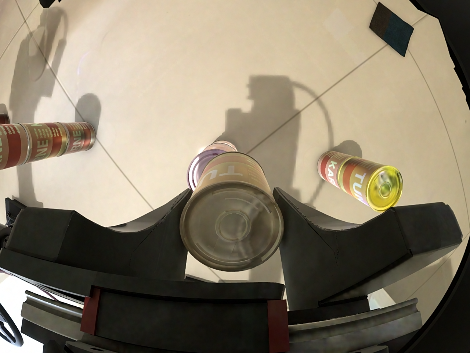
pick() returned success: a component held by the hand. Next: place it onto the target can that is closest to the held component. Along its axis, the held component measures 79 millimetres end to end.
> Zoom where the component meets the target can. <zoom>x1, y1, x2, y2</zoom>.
<zoom>120, 110, 290, 280</zoom>
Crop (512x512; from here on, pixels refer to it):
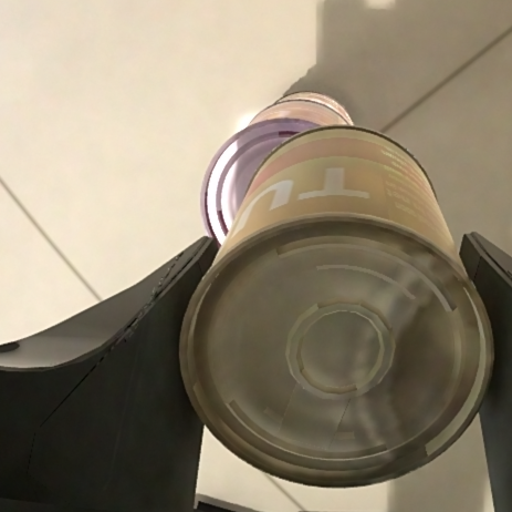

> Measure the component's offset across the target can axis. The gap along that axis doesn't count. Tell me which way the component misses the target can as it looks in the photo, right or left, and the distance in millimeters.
Right, 16.5 millimeters

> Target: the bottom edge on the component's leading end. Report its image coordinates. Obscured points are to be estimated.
[340, 310]

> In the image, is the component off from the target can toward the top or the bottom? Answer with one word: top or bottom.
top

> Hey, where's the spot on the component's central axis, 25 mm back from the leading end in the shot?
[339, 254]

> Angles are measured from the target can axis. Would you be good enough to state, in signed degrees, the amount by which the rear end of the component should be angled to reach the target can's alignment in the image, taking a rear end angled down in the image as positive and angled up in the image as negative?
-5.3°

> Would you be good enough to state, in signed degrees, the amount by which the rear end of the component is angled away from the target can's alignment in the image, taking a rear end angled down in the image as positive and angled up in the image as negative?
+5.3°

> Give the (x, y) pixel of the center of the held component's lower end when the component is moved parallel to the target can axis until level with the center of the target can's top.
[339, 202]

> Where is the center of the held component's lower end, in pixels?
[340, 221]

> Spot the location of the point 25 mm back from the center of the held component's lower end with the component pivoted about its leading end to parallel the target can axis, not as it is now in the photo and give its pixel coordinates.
[341, 245]

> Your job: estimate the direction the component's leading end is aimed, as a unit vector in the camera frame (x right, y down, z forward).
[0.00, -0.29, 0.96]

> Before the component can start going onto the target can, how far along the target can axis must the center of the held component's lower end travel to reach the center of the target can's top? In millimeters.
Hard to tell from nearly end-on: probably 17 to 40 mm. A side view would settle it.

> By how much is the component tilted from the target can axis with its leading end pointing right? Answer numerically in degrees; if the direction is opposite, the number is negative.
0.8

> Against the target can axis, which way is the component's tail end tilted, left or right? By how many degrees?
left, 0.8°
